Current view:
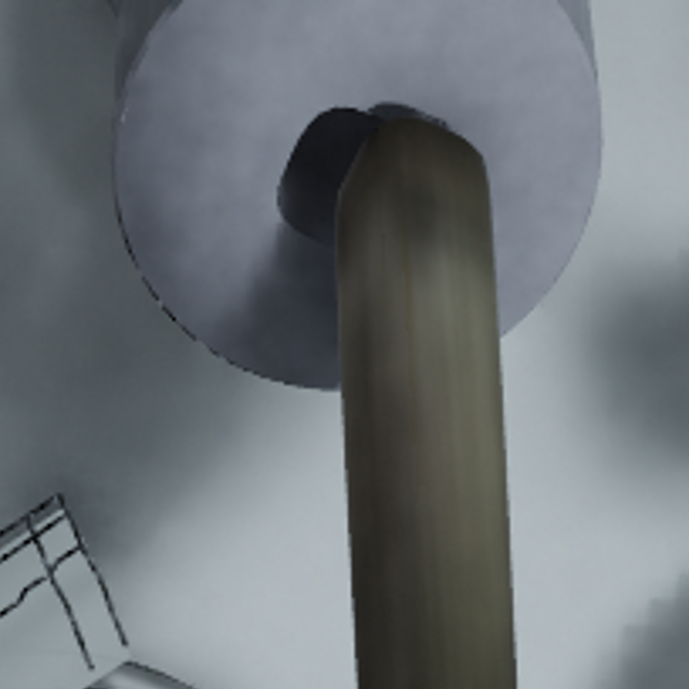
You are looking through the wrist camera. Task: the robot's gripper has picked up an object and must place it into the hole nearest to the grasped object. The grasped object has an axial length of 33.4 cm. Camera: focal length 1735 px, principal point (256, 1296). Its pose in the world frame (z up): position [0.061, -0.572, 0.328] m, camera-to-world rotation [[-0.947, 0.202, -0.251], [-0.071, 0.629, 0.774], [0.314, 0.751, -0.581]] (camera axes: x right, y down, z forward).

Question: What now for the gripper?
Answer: Move the object 7.7 mm to the left and 3.5 mm away from the viewer. Then push it straight in.
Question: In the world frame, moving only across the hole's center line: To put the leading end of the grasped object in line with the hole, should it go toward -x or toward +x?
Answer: +x
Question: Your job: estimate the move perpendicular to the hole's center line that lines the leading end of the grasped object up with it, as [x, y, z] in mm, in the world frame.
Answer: [6.2, 4.6, -3.4]
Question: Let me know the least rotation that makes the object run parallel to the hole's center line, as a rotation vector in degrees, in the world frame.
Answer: [1, 0, 0]
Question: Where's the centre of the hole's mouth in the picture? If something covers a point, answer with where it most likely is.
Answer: (355, 185)
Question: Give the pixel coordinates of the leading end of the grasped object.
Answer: (411, 174)
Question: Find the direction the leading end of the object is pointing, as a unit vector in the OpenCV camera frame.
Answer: [0.00, -0.94, 0.35]
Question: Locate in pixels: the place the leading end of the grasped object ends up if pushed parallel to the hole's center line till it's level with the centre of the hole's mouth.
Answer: (410, 155)
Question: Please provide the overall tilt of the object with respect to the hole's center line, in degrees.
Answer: 1°
